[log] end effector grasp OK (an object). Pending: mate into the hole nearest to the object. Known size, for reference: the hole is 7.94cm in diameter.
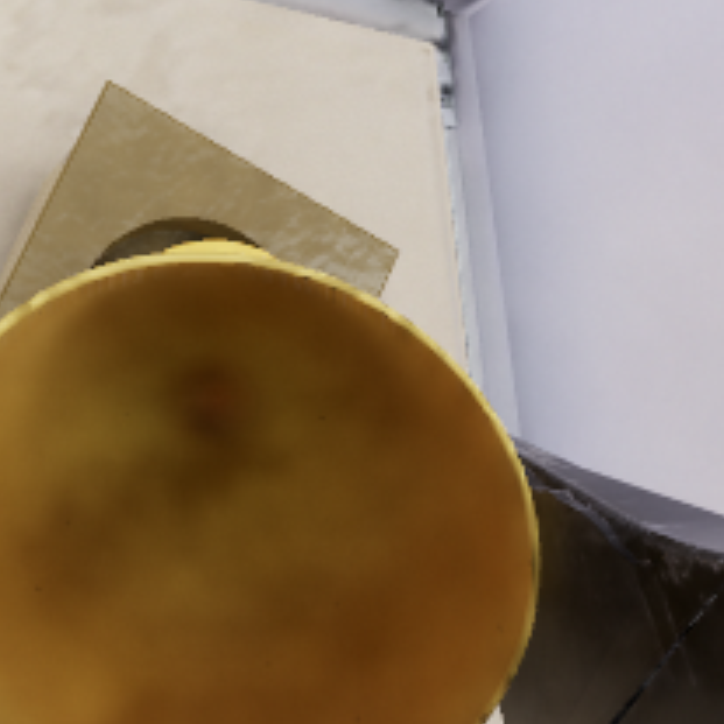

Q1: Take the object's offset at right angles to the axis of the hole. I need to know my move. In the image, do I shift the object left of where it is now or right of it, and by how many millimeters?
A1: Left of it, 6.0 mm
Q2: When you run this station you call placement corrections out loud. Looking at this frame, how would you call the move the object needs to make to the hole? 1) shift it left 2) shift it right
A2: 1
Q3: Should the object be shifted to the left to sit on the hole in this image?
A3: Yes
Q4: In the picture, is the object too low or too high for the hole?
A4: It's too low in the picture.
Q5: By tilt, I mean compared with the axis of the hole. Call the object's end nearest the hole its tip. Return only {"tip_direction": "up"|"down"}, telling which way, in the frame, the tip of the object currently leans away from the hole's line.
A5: {"tip_direction": "up"}
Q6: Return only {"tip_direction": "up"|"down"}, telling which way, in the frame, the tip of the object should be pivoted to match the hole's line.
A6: {"tip_direction": "down"}
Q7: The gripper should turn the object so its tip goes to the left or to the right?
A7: So the tip goes to the left.
